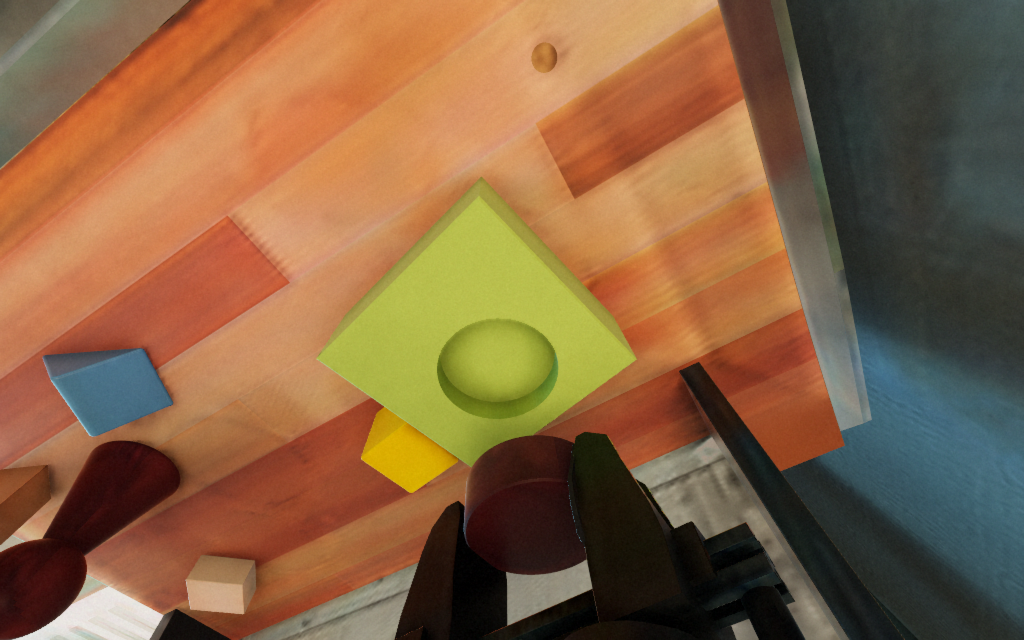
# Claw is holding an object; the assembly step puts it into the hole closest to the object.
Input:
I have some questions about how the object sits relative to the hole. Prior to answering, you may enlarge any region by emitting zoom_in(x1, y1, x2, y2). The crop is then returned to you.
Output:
zoom_in(330, 210, 700, 580)
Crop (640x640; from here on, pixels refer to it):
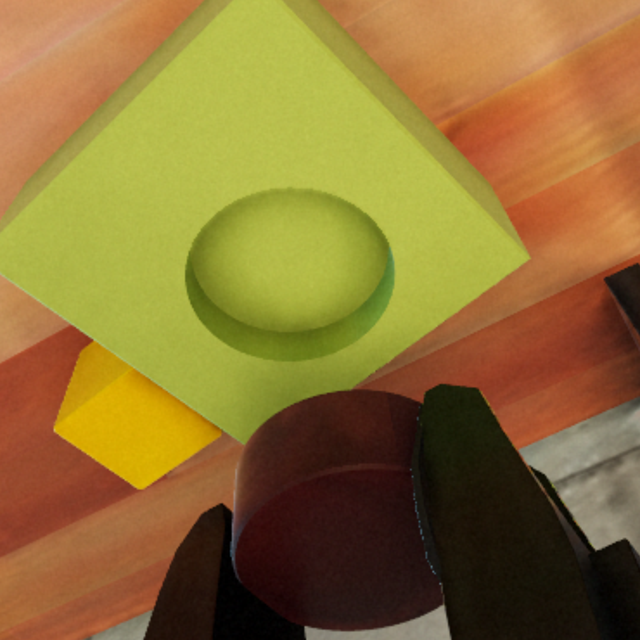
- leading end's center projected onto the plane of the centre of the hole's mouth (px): (338, 358)
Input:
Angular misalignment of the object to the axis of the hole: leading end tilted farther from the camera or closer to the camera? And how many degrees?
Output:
0 degrees
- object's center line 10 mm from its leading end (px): (356, 521)
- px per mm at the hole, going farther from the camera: 4.1
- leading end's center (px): (350, 472)
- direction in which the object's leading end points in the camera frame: [-0.05, -0.47, 0.88]
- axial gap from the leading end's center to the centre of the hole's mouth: 30.2 mm
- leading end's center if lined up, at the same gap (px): (293, 386)
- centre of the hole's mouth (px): (290, 280)
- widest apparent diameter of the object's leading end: 230 px
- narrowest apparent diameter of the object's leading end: 159 px
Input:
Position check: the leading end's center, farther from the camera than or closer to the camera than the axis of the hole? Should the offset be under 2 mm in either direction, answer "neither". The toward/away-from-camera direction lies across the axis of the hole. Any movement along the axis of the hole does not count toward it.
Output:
farther
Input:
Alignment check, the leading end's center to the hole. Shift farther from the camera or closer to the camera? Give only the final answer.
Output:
closer
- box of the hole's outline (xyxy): [185, 187, 395, 361]
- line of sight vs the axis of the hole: 35 degrees
